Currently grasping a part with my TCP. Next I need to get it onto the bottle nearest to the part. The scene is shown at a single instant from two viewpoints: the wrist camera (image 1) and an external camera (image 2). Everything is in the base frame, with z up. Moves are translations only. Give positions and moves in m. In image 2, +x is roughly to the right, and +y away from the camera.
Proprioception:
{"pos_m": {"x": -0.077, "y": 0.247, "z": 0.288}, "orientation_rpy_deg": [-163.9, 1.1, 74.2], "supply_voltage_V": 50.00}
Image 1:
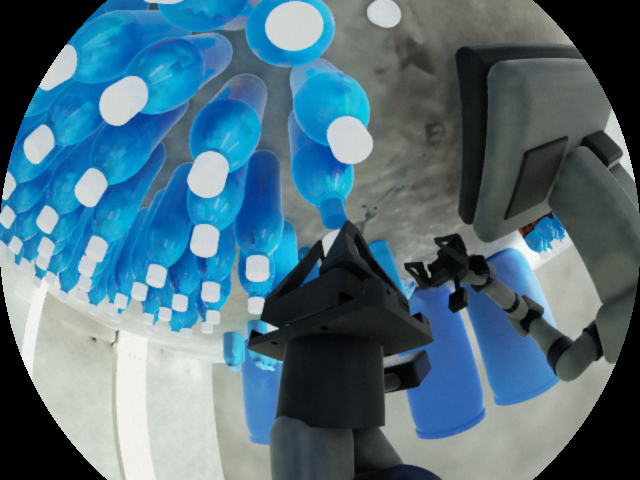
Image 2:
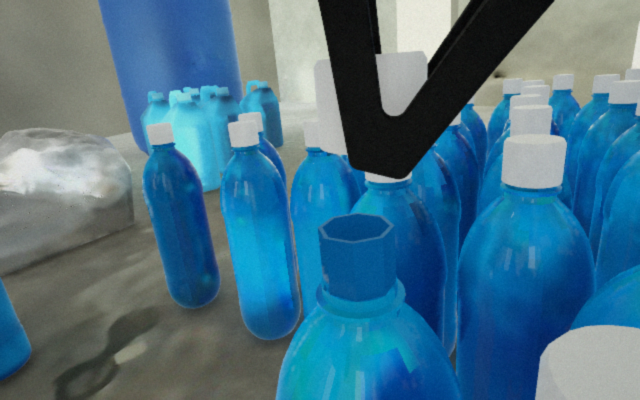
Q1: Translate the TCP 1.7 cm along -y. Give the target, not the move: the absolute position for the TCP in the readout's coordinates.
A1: {"x": -0.077, "y": 0.230, "z": 0.288}
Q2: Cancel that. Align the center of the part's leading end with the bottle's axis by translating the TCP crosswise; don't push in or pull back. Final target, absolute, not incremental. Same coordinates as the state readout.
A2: {"x": -0.083, "y": 0.253, "z": 0.288}
